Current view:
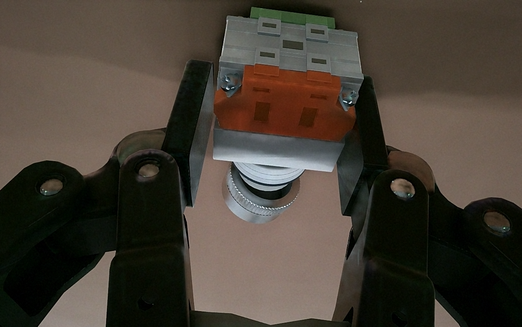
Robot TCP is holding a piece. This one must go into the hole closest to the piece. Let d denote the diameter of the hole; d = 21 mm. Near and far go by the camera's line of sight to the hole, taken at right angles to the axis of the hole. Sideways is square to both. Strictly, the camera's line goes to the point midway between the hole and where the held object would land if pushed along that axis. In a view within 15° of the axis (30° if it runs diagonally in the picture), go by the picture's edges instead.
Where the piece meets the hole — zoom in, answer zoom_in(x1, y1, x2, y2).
zoom_in(170, 0, 440, 270)
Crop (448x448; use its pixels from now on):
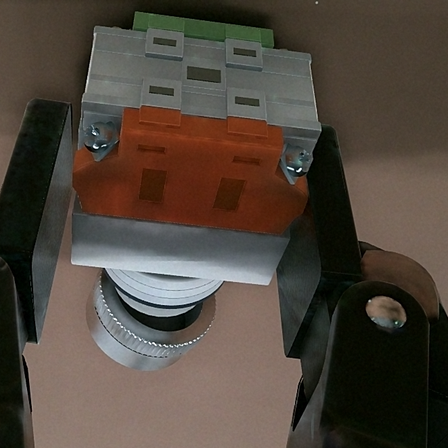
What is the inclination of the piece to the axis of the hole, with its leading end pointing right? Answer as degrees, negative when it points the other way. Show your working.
Leading end at [159, 277]
50 mm back along its center line: [198, 99]
If it were straight, that would be at [269, 114]
The difference has a component of 65.5 px left
At about 6.24 px/mm, that's 65.5 / 6.24 = 10.5 mm
Its back end leans asin(10.5 / 50) = 12° that way, so its leading end points right
Final answer: 12
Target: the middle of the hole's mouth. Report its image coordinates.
[160, 289]
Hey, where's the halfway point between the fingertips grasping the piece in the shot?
[182, 155]
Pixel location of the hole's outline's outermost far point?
[179, 260]
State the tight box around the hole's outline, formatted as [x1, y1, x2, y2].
[115, 251, 202, 331]
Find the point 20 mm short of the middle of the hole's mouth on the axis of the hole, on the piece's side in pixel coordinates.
[194, 239]
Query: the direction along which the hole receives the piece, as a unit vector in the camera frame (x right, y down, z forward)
[-0.34, 0.54, 0.77]
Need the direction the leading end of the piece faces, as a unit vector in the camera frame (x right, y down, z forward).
[-0.11, 0.57, 0.81]
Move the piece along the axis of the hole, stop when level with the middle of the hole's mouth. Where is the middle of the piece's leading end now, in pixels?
[152, 287]
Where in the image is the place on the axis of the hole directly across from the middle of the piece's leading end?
[167, 279]
